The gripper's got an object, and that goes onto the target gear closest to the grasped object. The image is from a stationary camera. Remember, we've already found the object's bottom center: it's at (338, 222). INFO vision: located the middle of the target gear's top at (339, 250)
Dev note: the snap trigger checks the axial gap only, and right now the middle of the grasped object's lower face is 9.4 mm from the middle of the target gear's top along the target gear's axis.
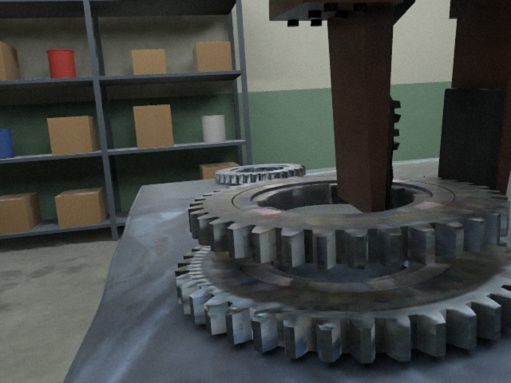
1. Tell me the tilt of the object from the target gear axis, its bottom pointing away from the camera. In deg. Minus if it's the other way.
0.8

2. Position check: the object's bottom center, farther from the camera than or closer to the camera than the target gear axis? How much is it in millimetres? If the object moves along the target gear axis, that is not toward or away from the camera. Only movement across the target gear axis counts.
Farther, 0.4 mm

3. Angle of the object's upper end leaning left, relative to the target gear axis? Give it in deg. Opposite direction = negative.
-0.6
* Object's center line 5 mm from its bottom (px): (338, 207)
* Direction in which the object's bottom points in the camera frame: [0.06, 0.98, 0.17]
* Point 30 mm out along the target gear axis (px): (336, 159)
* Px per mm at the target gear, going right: 3.1
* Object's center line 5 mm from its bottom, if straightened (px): (338, 207)
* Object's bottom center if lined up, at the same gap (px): (338, 222)
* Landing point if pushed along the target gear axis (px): (339, 250)
